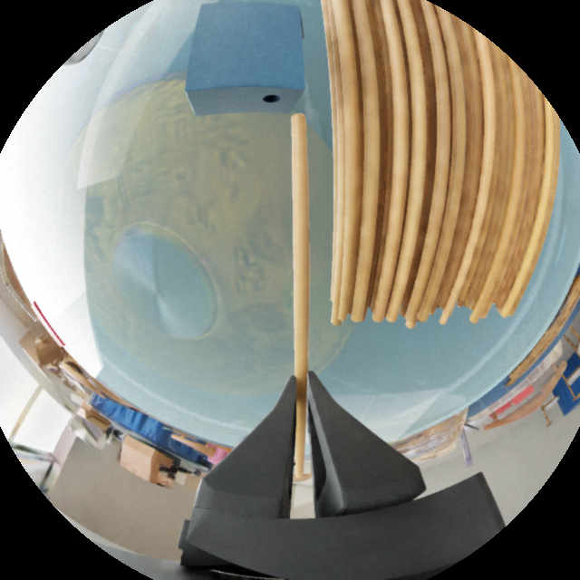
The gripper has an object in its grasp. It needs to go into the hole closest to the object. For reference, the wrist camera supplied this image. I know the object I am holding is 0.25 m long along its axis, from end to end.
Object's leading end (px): (298, 115)
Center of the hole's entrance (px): (271, 98)
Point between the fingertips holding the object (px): (301, 381)
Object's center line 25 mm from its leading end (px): (300, 176)
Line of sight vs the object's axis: 65 deg
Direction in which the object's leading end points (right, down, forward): [-0.02, -0.93, -0.36]
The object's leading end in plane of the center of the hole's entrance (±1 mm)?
No
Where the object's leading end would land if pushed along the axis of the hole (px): (297, 97)
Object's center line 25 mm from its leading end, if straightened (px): (300, 176)
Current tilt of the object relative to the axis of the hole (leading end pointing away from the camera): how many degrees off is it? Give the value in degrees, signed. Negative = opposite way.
0
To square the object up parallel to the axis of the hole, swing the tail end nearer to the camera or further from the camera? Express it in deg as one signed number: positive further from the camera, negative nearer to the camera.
0
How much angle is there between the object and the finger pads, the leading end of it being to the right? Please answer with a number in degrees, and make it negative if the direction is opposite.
-1
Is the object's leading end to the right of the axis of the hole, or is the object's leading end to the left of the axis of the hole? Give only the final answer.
Right
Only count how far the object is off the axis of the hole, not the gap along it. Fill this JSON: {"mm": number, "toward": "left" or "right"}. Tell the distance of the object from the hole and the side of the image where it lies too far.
{"mm": 9.8, "toward": "right"}
